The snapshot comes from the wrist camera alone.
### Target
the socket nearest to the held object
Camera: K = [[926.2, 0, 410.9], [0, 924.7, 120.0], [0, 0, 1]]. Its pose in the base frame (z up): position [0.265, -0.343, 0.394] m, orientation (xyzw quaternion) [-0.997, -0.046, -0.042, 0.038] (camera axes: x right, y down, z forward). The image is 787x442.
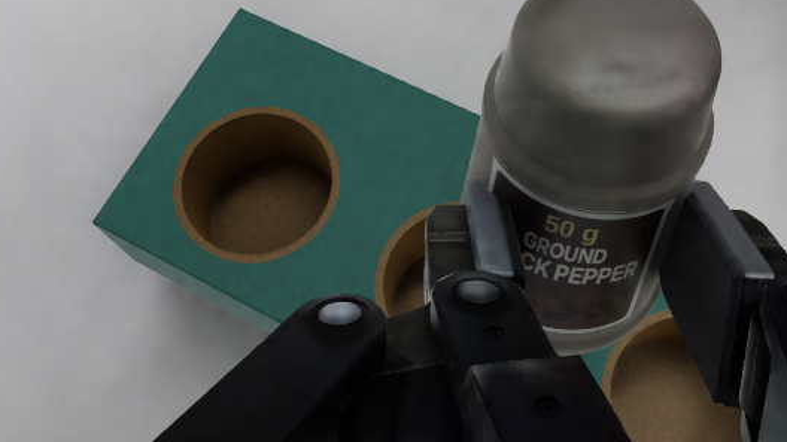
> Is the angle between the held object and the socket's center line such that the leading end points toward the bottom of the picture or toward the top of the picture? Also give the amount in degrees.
12 deg down

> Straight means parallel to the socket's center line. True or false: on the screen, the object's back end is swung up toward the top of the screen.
True
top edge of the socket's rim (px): (461, 208)
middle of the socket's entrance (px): (463, 284)

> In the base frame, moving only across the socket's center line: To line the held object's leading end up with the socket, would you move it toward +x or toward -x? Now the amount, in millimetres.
18 mm -x
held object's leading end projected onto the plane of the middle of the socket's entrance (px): (524, 342)
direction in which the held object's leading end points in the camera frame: [-0.03, 0.60, 0.80]

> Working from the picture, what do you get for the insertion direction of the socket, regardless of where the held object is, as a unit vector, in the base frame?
[0.16, -0.34, -0.93]

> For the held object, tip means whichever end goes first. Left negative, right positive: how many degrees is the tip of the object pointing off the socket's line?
-4°
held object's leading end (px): (552, 256)
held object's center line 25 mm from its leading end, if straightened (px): (565, 217)

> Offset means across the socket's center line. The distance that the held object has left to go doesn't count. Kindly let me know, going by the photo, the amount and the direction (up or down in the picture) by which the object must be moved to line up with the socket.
Up, 18 mm

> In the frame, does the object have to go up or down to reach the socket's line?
It has to go up in the frame.

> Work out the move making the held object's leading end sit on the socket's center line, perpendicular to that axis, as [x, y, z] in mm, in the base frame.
[-18.3, 14.7, -8.4]
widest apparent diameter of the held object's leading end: 217 px
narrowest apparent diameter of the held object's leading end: 183 px
